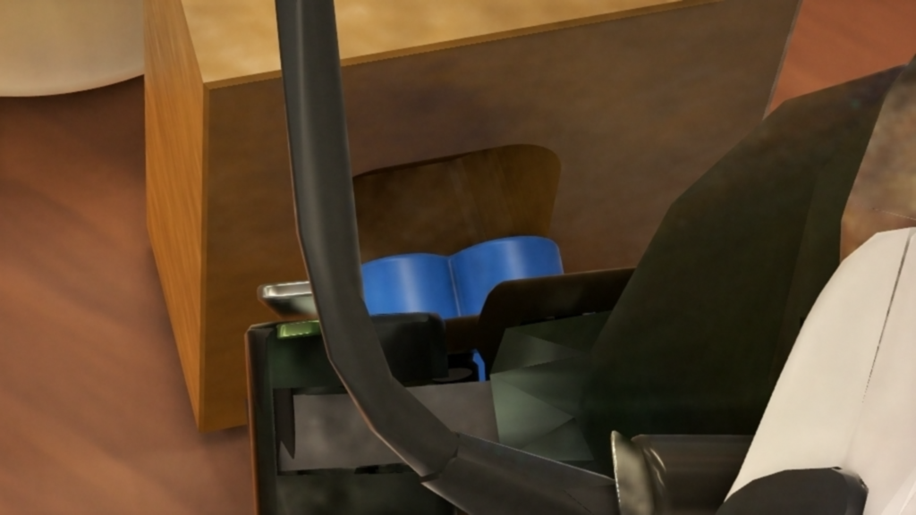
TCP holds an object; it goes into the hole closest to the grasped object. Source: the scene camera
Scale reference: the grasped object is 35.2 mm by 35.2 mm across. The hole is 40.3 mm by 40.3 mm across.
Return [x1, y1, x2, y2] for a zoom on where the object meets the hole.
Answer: [170, 0, 670, 500]
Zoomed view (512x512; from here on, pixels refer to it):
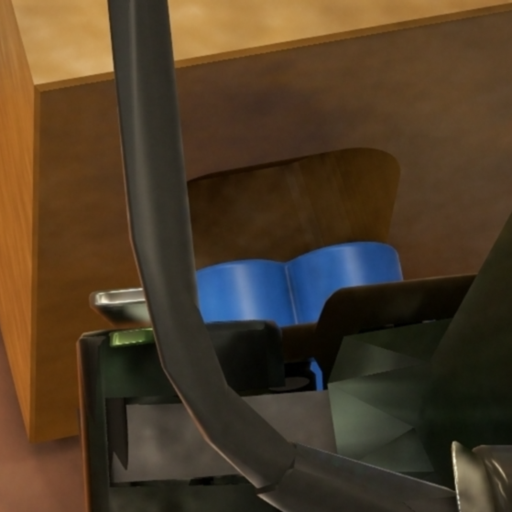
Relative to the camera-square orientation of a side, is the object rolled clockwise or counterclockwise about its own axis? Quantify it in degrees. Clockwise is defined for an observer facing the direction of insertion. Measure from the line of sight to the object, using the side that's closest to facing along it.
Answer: 6° clockwise
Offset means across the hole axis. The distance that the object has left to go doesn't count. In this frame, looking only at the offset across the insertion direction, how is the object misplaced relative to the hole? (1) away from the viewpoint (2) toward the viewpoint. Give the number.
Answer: 1
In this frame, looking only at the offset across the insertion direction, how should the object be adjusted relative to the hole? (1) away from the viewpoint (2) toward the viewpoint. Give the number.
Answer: 2
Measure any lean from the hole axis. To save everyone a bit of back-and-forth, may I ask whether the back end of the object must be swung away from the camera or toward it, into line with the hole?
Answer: Toward
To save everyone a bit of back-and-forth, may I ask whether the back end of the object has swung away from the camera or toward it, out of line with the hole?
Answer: Away
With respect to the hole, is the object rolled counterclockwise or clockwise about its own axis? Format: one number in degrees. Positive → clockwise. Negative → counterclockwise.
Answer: -4
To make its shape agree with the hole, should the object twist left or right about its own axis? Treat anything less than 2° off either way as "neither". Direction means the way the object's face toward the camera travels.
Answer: Right
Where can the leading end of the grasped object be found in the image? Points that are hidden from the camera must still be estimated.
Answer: (280, 287)
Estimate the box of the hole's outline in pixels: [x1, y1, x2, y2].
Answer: [139, 137, 408, 320]
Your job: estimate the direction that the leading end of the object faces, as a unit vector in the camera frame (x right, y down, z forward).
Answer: [-0.18, -0.94, 0.30]
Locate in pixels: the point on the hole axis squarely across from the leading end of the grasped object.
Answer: (285, 280)
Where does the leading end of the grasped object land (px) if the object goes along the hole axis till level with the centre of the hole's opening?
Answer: (265, 238)
